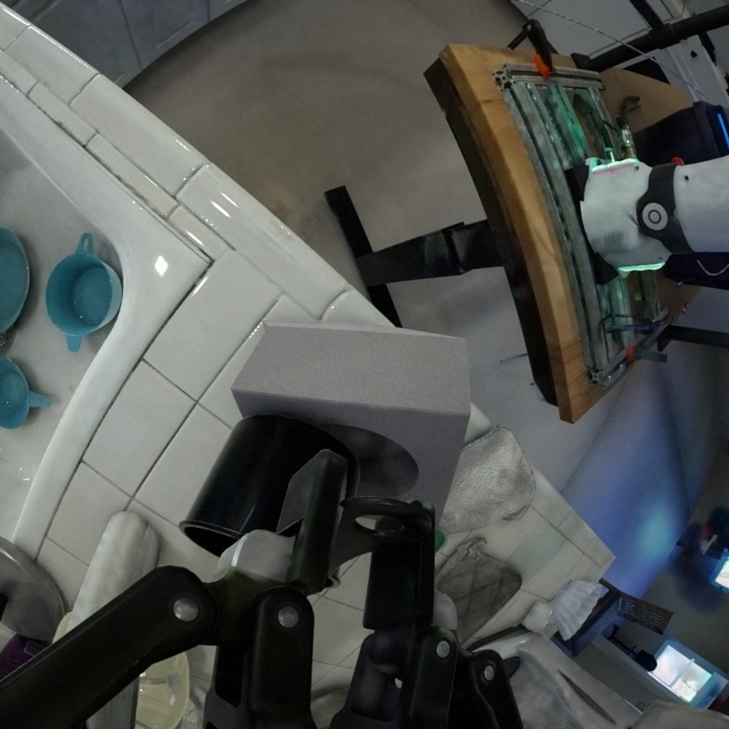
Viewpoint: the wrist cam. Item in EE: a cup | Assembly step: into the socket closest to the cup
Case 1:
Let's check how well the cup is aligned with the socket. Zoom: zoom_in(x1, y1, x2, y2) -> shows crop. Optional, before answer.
zoom_in(140, 270, 510, 640)
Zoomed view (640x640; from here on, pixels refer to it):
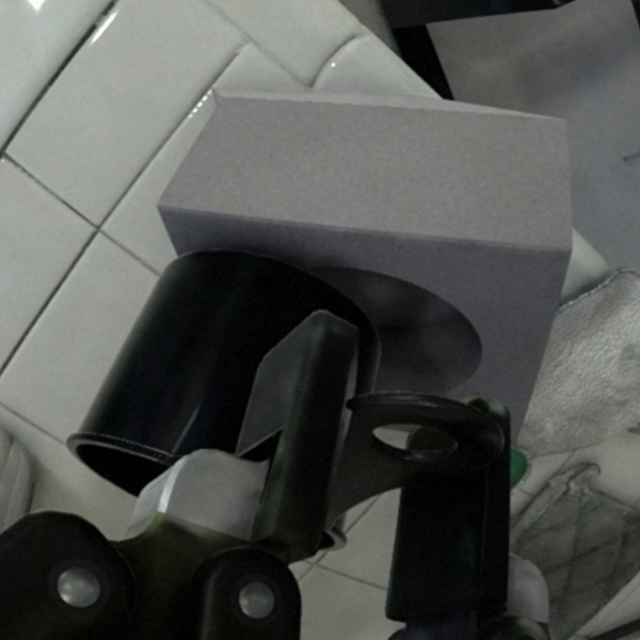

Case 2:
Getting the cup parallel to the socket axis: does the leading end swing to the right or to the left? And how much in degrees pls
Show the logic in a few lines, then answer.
Leading end at [269, 318]
30 mm back along its center line: [237, 405]
If it were straight, that would be at [238, 404]
The difference has a component of 1.3 px to the left
At about 3.58 px/mm, that's 1.3 / 3.58 = 0.4 mm
Its back end leans asin(0.4 / 30) = 1° that way, so its leading end points to the right
=> 1° left

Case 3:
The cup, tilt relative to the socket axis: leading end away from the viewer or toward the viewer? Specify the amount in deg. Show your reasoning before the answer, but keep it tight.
Leading end at [269, 318]
30 mm back along its center line: [237, 405]
If it were straight, that would be at [238, 404]
The difference has a component of 1.5 px away from the viewer
At about 1.33 px/mm, that's 1.5 / 1.33 = 1.1 mm
Its back end leans asin(1.1 / 30) = 2° that way, so its leading end points toward the viewer
=> 2° toward

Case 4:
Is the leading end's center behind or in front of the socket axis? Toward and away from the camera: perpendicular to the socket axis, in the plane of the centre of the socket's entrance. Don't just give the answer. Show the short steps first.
Leading end at [269, 318], socket at [362, 342]
Gap along the axis ≈ 3.7 mm
Pushed straight in, it lands at [272, 309]
Its miss has a component of 5.4 px toward the viewer
Scale that way ≈ 1.65 px/mm
Offset = 5.4 / 1.65 = 3.3 mm
=> in front
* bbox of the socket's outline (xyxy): [248, 266, 482, 398]
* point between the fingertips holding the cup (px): [388, 380]
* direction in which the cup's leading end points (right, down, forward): [0.20, -0.67, 0.71]
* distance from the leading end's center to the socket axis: 29.8 mm
